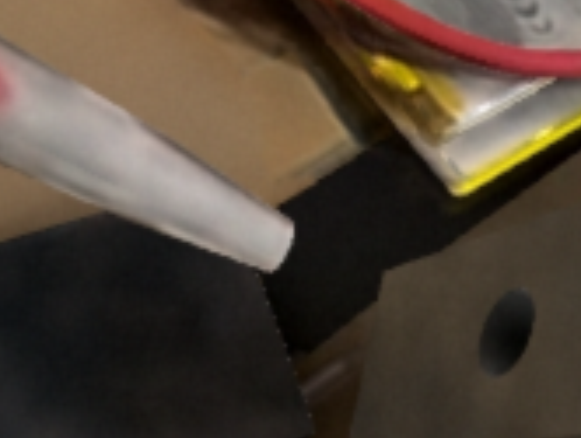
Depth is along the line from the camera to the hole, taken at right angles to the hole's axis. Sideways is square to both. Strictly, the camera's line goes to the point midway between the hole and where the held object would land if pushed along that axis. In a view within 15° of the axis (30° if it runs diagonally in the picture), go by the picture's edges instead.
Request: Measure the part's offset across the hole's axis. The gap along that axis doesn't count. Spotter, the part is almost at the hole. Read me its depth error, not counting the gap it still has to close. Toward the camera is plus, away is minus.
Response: -4.3 mm
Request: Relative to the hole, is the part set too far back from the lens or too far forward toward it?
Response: Too far back from the lens, 4.3 mm.
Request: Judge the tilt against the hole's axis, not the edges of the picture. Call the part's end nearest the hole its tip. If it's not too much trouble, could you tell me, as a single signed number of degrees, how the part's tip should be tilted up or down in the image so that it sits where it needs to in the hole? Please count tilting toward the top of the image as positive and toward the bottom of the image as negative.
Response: +4°
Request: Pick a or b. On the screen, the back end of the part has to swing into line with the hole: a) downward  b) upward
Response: a
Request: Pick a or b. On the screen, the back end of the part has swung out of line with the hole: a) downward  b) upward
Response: b
